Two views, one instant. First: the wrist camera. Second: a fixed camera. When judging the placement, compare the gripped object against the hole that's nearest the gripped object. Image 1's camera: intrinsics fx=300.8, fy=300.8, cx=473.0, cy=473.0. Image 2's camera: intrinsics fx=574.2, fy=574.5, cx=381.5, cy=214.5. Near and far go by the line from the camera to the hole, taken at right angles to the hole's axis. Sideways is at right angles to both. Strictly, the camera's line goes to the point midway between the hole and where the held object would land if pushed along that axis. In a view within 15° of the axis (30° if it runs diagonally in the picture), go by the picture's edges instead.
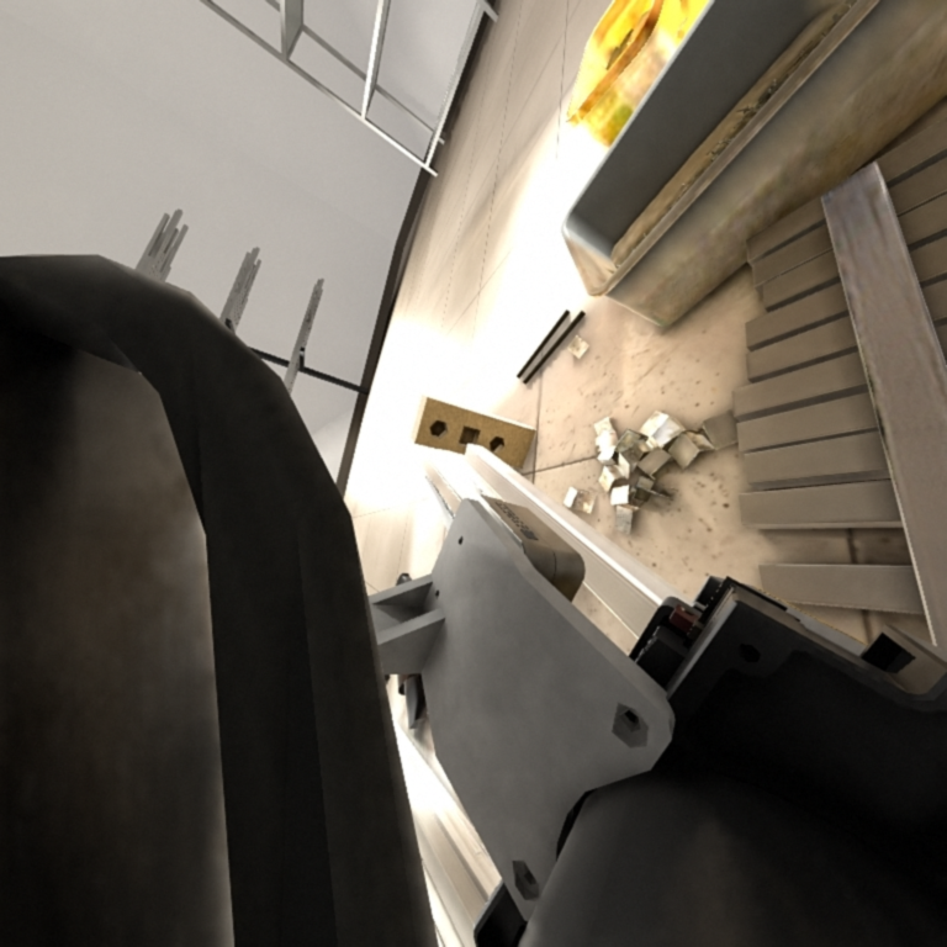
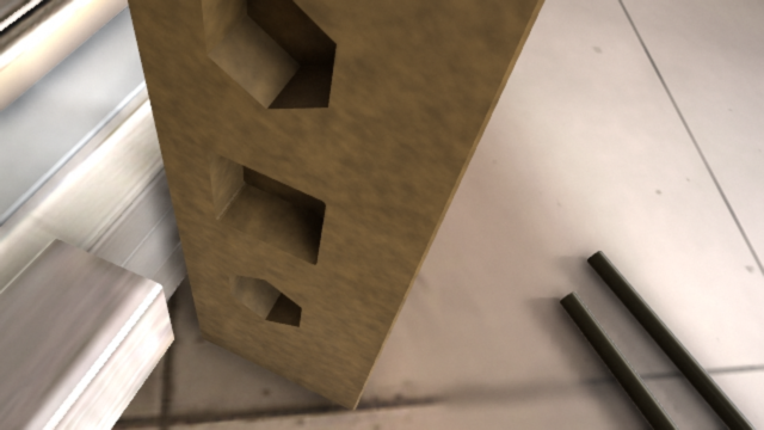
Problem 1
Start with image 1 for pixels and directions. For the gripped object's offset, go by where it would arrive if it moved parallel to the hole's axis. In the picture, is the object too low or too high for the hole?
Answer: It's too low in the picture.

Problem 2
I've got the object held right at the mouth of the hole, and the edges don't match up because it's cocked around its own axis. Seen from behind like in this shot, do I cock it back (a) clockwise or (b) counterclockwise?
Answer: a

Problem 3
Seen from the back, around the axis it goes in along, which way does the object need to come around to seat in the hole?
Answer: Clockwise

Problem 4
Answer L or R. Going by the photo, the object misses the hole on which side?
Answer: L

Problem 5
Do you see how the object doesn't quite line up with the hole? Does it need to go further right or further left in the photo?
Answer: It needs to go further right.

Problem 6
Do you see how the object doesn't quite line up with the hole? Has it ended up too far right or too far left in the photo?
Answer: It's ended up too far left.

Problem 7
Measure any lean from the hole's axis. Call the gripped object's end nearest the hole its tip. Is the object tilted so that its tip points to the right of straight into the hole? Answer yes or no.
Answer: yes

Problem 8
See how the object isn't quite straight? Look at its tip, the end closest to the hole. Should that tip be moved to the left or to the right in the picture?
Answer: Left

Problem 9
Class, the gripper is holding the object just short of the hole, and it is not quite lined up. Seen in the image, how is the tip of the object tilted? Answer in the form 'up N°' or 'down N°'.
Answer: down 2°

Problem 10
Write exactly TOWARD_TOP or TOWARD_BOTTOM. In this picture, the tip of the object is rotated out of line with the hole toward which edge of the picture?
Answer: TOWARD_BOTTOM
